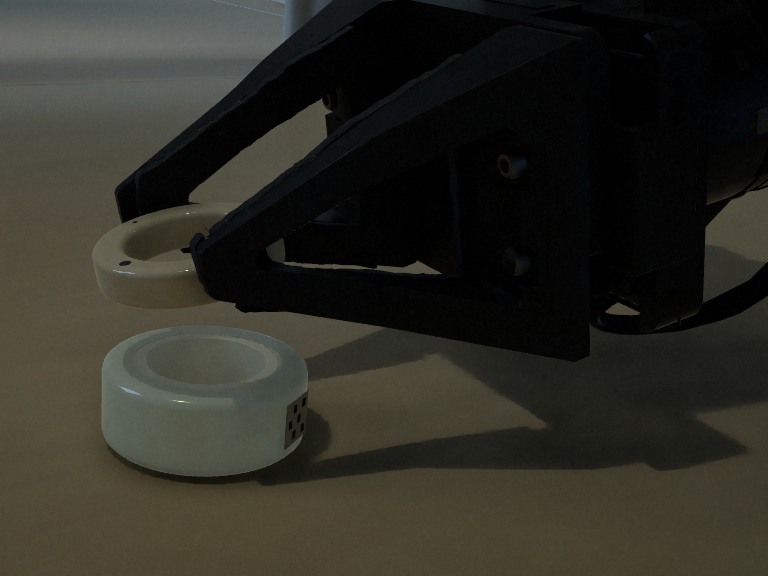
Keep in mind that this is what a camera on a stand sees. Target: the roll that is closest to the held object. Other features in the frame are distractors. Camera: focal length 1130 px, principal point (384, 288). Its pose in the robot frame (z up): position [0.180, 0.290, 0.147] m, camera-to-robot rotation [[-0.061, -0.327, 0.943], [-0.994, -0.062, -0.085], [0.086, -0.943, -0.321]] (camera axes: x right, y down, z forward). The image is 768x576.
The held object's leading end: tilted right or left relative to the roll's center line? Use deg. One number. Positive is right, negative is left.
11

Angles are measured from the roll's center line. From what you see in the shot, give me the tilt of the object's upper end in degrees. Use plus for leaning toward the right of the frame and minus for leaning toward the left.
-11°

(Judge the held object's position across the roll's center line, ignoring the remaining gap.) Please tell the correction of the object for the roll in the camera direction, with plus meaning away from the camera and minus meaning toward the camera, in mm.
+2 mm

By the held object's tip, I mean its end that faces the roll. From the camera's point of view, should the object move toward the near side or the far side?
Toward the far side.

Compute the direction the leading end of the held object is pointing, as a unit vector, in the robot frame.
[0.09, -0.19, -0.98]

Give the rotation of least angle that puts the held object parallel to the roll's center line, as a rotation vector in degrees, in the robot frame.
[11, 5, 0]

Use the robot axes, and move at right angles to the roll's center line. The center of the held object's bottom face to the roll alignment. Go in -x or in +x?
+x

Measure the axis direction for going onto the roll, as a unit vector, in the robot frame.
[0.00, 0.00, -1.00]

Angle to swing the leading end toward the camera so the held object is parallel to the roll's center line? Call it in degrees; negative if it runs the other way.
4

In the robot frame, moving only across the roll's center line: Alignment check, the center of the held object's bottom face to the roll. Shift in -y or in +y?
-y

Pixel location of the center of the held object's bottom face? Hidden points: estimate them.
(193, 271)

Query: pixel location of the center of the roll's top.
(206, 359)

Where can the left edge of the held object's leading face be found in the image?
(99, 284)

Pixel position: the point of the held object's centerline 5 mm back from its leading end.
(189, 248)

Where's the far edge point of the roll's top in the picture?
(207, 323)

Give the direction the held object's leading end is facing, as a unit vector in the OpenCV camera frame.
[0.10, 0.91, 0.41]

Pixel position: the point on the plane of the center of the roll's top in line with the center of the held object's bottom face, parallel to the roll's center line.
(190, 362)

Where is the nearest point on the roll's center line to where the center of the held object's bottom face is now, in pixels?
(210, 268)

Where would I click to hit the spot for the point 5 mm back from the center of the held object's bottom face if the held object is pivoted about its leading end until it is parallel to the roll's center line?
(194, 248)
